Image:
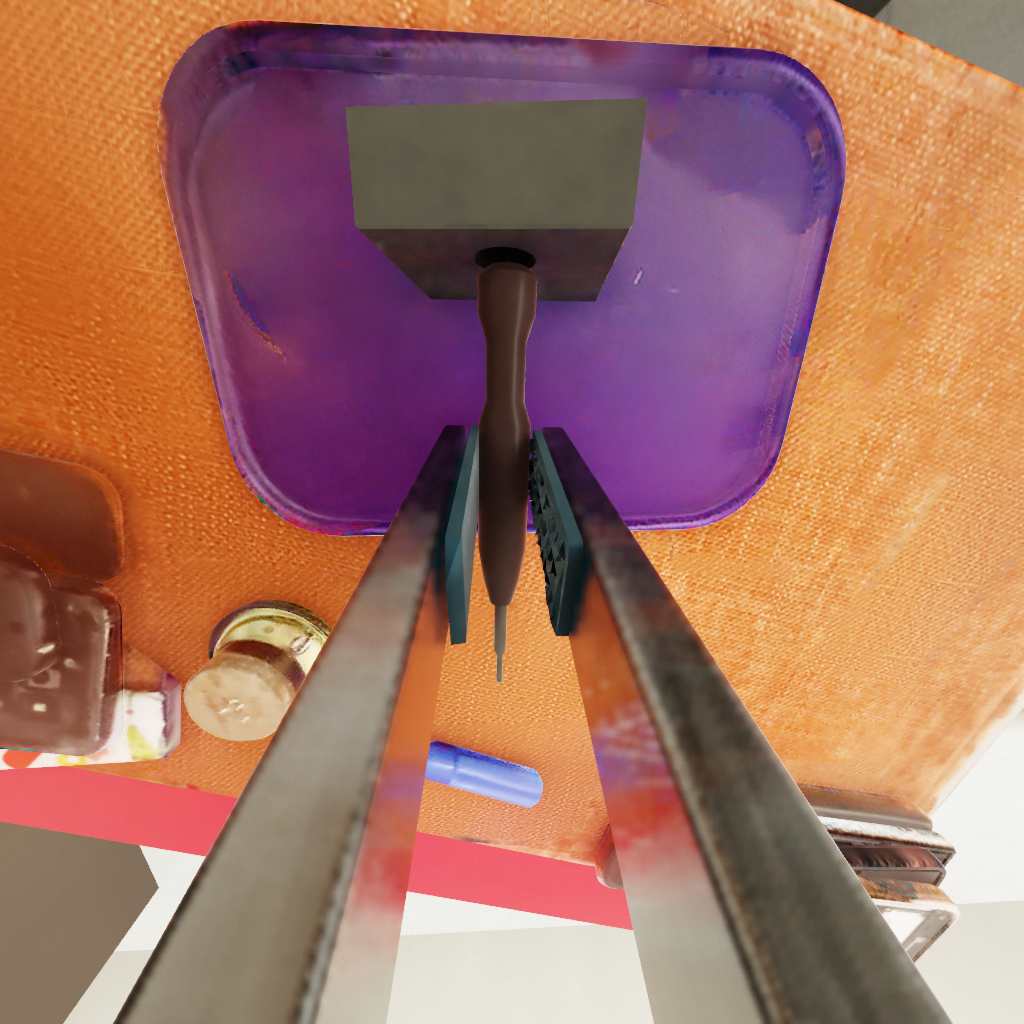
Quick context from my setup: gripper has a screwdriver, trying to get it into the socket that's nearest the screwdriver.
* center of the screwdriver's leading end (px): (507, 270)
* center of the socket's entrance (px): (505, 260)
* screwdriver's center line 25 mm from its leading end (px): (505, 385)
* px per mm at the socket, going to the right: 4.3
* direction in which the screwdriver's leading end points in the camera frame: [0.03, -0.96, -0.29]
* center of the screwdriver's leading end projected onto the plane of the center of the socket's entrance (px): (508, 257)
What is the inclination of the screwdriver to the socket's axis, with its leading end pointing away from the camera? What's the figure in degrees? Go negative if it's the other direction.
0
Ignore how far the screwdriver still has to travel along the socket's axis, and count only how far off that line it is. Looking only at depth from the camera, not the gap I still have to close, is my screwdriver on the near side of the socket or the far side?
It's on the near side.
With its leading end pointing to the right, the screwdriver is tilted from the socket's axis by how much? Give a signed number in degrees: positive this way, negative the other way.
-1
